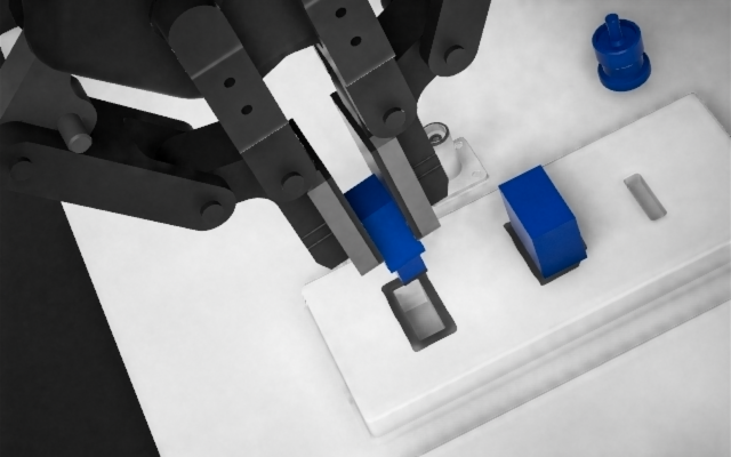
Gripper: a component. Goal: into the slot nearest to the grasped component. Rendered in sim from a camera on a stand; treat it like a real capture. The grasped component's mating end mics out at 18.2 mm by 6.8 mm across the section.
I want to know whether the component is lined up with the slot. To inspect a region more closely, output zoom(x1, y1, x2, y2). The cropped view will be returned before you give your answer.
zoom(210, 170, 470, 430)
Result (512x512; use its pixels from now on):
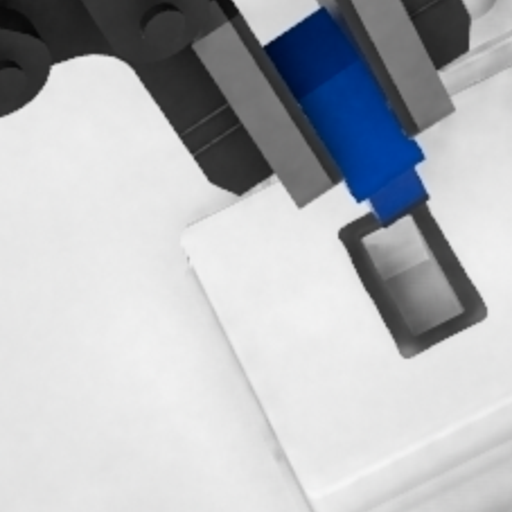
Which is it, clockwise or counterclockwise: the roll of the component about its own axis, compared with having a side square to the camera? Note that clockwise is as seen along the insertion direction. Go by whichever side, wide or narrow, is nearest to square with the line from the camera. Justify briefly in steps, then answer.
Across its leading end, its midline runs from (348, 180) to (394, 149)
Square to the camera, that would run from (347, 177) to (395, 151)
So it's rolled about 7° counterclockwise
So: Counterclockwise
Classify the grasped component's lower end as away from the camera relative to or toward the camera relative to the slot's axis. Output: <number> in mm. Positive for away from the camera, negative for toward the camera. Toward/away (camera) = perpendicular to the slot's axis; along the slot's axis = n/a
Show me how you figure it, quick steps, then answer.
Leading end at (371, 164), slot at (411, 272)
Gap along the axis ≈ 23.2 mm
Pushed straight in, it lands at (417, 275)
Its miss has a component of 5.2 px toward the camera
Scale that way ≈ 6.02 px/mm
Offset = 5.2 / 6.02 = 0.9 mm
So: -0.9
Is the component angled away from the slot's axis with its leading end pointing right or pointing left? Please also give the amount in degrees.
Right, 3°
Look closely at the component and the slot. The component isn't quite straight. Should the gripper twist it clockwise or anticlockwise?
clockwise
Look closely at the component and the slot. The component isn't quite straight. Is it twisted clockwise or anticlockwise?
anticlockwise
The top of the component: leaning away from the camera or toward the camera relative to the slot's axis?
Toward
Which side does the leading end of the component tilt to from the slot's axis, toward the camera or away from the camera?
Away
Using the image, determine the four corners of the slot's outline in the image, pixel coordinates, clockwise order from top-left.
(357, 234), (409, 208), (466, 311), (413, 337)
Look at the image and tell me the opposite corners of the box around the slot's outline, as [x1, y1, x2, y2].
[357, 208, 466, 337]
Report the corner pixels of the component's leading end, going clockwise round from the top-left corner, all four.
(313, 132), (358, 101), (430, 198), (385, 229)
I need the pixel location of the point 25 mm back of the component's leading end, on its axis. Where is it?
(313, 57)
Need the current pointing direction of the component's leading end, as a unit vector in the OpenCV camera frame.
[0.29, 0.52, 0.81]
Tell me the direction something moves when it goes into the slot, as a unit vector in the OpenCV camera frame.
[0.27, 0.62, 0.74]
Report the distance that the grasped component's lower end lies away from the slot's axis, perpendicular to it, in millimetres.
1.1 mm
